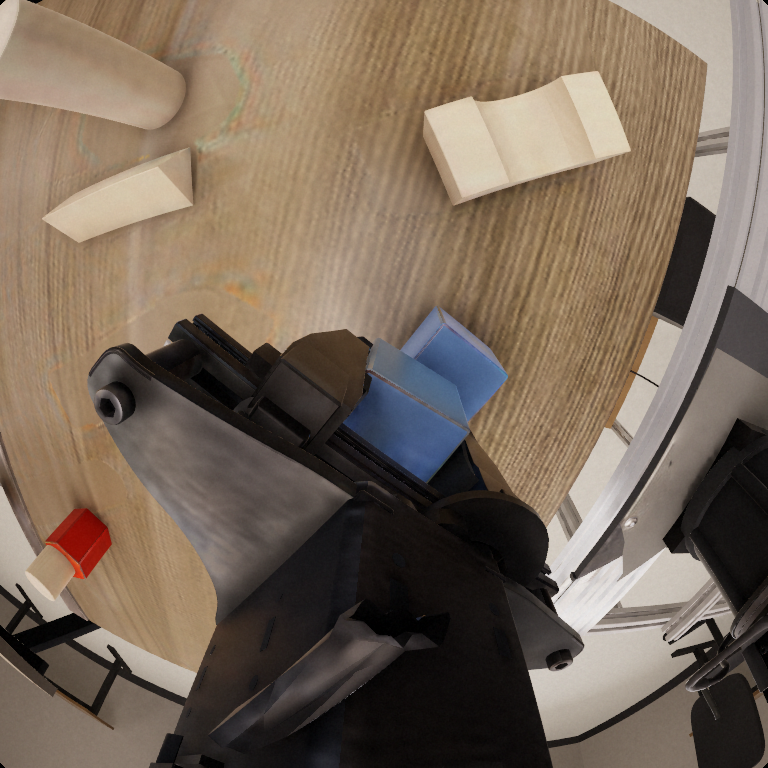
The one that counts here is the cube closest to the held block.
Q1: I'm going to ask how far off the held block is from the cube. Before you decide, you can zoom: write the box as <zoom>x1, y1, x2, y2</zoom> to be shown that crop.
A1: <zoom>220, 190, 570, 540</zoom>
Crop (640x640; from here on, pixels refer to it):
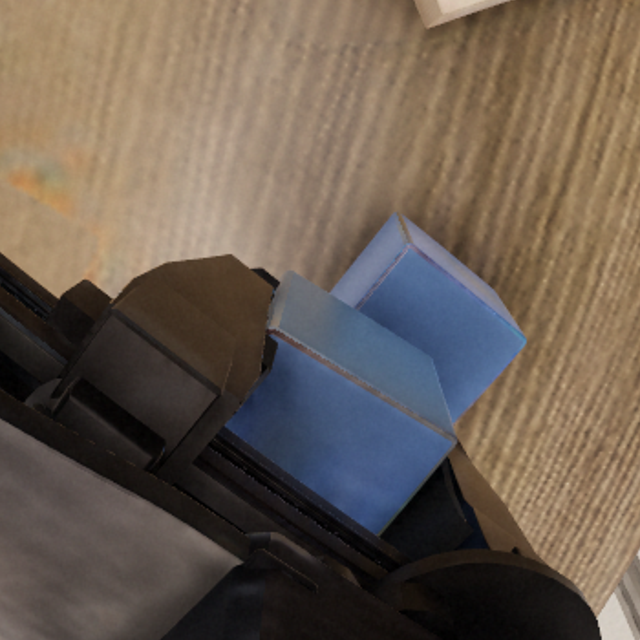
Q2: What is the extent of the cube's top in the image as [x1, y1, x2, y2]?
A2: [299, 240, 534, 460]
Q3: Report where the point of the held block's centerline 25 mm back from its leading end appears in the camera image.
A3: [306, 452]
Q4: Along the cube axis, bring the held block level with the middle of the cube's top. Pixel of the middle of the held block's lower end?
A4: [314, 368]
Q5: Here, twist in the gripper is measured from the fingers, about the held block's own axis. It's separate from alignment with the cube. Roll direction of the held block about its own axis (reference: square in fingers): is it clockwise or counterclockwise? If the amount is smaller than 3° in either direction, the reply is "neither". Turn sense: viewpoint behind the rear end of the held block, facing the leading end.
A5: counterclockwise
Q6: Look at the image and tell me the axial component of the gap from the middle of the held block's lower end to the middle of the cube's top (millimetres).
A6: 5.1 mm
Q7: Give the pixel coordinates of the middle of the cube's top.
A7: [418, 358]
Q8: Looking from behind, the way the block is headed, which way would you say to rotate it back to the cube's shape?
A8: Clockwise.
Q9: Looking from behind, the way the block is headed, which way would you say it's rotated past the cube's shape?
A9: Counterclockwise.
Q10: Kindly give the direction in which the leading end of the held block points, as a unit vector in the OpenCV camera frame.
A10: [0.06, -0.36, 0.93]
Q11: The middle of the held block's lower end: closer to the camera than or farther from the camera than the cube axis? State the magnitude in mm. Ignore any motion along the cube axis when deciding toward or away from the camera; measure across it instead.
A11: farther, 0.5 mm
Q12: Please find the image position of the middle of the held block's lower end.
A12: [313, 380]
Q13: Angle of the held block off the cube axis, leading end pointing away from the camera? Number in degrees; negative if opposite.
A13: 2
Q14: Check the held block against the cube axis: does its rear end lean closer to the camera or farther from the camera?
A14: closer
